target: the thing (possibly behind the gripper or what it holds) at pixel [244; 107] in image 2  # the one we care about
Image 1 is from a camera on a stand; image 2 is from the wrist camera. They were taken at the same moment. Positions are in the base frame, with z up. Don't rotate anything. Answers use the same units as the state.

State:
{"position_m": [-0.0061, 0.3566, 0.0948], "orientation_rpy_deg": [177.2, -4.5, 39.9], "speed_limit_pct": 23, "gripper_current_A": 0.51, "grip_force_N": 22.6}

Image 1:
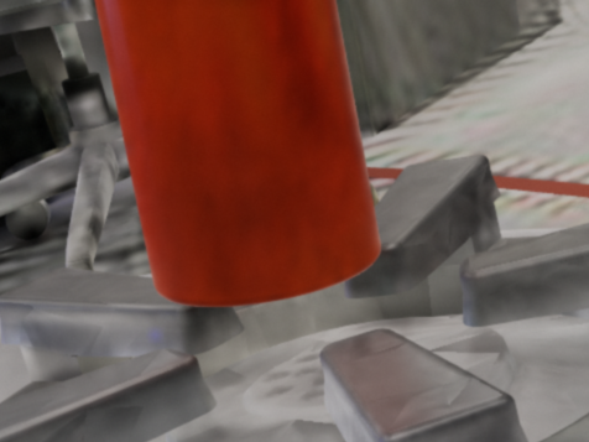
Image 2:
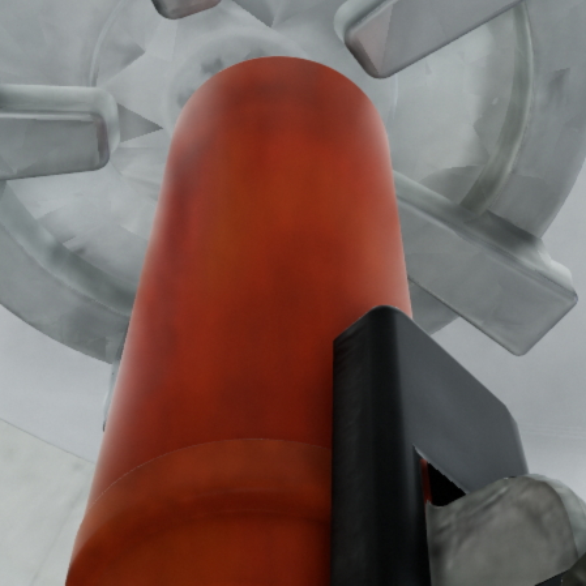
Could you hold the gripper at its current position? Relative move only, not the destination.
[0.0000, 0.0000, 0.0000]
